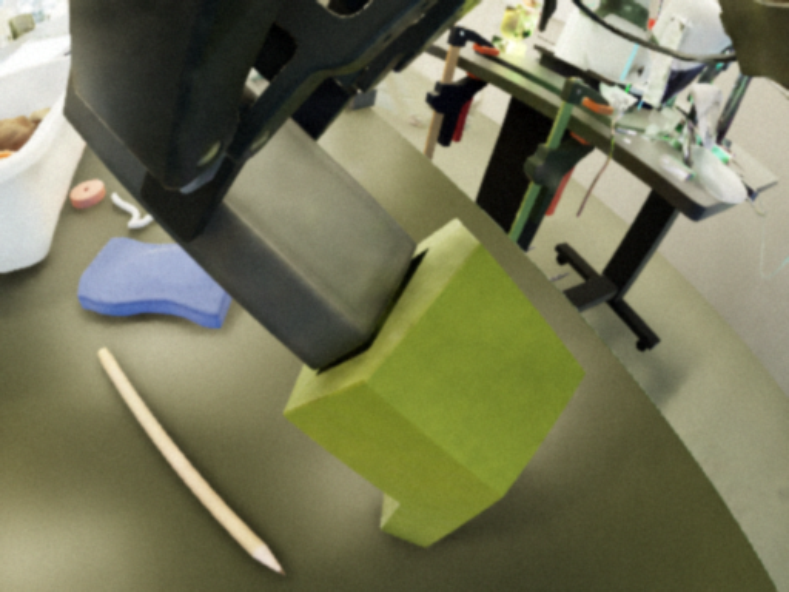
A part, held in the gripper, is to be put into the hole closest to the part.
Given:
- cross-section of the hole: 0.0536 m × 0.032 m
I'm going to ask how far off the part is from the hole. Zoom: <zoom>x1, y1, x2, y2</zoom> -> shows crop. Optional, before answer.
<zoom>180, 150, 510, 480</zoom>
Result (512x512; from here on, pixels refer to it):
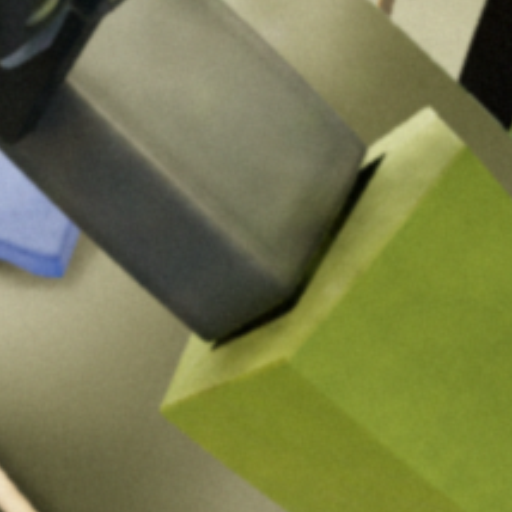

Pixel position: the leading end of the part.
(296, 244)

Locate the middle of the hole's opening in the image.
(301, 247)

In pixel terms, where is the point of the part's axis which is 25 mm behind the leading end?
(210, 163)

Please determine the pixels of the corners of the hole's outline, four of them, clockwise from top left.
(306, 206), (389, 149), (294, 309), (206, 354)

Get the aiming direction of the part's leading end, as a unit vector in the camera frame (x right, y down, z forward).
[0.69, 0.68, 0.25]

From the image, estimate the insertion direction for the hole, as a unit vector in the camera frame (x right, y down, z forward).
[0.69, 0.69, 0.23]

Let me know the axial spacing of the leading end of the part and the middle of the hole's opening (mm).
2.0

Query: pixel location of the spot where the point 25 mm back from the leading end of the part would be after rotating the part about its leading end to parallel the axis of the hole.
(211, 161)

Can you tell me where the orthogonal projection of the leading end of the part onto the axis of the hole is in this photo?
(295, 241)

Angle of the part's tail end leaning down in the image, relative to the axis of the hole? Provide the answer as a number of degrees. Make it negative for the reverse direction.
+1

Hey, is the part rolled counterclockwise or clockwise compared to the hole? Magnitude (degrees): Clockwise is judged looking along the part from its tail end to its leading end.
3 degrees counterclockwise

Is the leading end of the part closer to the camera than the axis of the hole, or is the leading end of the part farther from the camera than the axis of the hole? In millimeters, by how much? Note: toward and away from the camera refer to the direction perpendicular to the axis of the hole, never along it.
Can't tell exactly from this view: probably between 10.0 mm closer and 1.0 mm farther. A closer look or another angle would help.
